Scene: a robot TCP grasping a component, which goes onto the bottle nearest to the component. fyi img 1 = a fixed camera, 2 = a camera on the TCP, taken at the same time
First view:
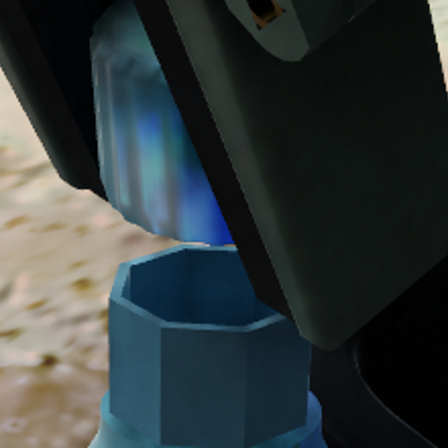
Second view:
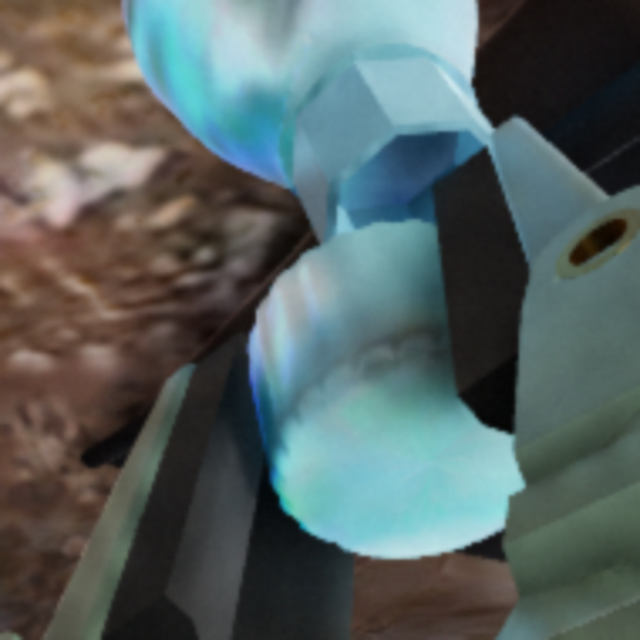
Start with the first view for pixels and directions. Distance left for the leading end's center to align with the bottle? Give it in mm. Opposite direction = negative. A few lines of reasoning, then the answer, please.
Leading end at (240, 176), bottle at (213, 285)
Gap along the axis ≈ 18.5 mm
Pushed straight on, it lands at (236, 322)
Its miss has a component of 24.3 px right
Scale that way ≈ 8.25 px/mm
Offset = 24.3 / 8.25 = 2.9 mm
Answer: 2.9

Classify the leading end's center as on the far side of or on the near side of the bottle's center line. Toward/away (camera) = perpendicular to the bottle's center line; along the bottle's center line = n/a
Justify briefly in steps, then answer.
The first view: leading end at (240, 176), bottle at (213, 285)
The second view: leading end at (390, 338), bottle at (422, 208)
Let g be the gap along the axis, d the offset away from the first view's camera, and s the offset to the right in the first view
s ≈ 2.9 mm
In the first view it looks 12.5 mm out along the axis: 0.91 g + 0.42 d = 12.5
In the second view it looks -10.3 mm across the axis (right is positive): 0.9 d - 0.45 s = -10.3
Solving: g = 18.3 mm, d = -10.0 mm
Answer: near side

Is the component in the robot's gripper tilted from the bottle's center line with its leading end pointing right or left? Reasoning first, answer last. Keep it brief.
Leading end at (240, 176)
10 mm back along its center line: (236, 97)
If it were straight, that would be at (243, 93)
The difference has a component of 6.6 px left
At about 8.98 px/mm, that's 6.6 / 8.98 = 0.7 mm
Its rear end leans asin(0.7 / 10) = 4° that way, so its leading end points right
Answer: right

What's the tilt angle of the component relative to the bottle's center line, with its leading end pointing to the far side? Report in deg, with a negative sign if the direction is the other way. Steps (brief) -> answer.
If it were straight, the component would be seen about 69° from end-on
It's seen about 62° from end-on
Its rear end leans 69 - 62 = 7° to the near side, so its leading end points to the far side
Answer: 7
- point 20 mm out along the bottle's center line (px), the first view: (216, 133)
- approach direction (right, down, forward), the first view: [-0.01, 0.90, 0.44]
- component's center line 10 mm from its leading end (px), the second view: (408, 397)
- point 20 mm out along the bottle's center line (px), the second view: (481, 310)
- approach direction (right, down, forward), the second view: [-0.34, -0.63, 0.70]
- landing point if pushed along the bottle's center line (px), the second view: (343, 240)
